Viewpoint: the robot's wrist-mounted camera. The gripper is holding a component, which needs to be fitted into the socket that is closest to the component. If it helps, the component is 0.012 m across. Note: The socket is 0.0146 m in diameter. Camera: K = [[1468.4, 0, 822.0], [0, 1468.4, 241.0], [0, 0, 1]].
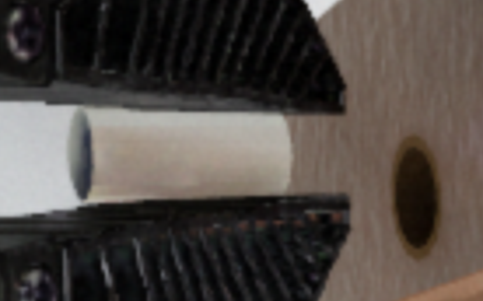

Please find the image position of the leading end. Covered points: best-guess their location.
x=279, y=154

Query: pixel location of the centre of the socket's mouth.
x=415, y=197

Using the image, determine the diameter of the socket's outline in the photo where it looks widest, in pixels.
102

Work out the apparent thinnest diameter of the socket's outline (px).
41

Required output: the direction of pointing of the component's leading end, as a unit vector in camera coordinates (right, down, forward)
[0.77, -0.04, 0.64]

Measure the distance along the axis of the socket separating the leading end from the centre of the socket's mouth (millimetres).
18.3

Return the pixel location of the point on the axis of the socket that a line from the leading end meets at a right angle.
x=286, y=202

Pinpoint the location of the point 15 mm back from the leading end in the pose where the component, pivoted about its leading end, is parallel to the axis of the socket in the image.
x=162, y=156

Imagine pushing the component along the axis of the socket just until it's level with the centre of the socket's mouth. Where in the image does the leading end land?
x=408, y=151
